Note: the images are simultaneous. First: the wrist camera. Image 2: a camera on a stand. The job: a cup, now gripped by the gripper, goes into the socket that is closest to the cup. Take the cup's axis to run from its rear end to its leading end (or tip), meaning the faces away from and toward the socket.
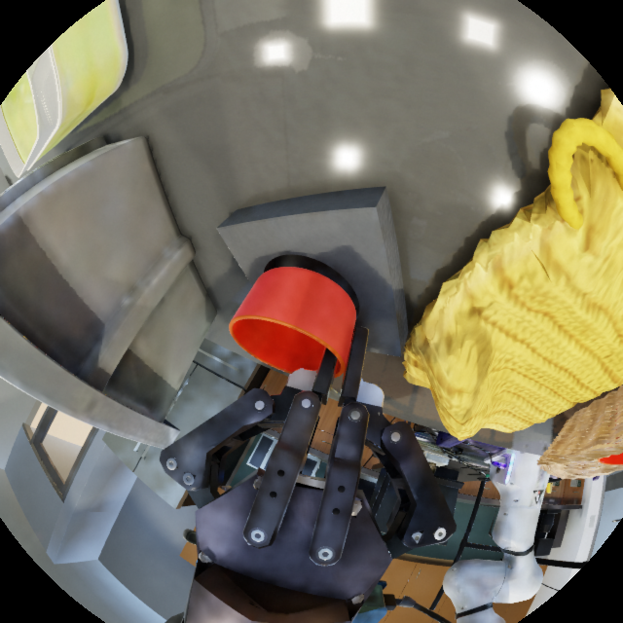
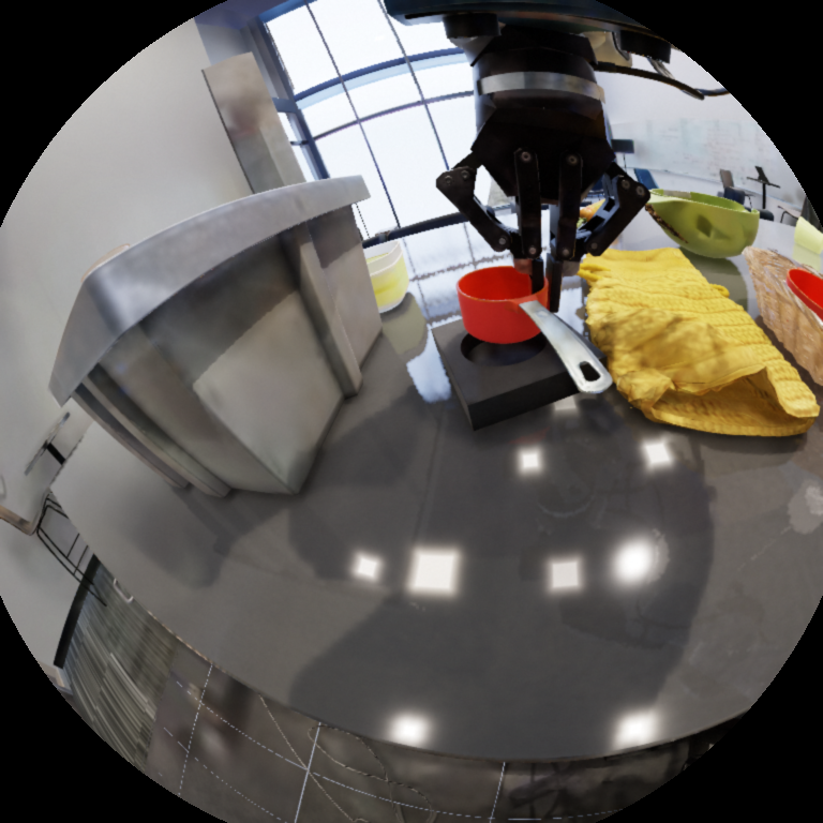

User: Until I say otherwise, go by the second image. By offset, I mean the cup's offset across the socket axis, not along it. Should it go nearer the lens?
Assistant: Yes
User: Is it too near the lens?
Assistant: No
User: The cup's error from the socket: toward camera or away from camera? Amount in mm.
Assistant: Away from camera, 7 mm.
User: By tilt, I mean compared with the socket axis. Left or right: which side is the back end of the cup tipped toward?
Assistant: Right
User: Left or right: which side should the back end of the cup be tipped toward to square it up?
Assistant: Left
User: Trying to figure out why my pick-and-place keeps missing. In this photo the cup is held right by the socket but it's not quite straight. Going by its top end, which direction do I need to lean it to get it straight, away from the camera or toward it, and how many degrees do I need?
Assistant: Away from the camera, 2°
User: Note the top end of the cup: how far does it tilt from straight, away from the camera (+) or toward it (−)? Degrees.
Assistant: -2°
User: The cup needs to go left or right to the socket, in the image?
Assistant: Left
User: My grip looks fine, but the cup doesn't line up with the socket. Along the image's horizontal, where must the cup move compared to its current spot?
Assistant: To the left of it.
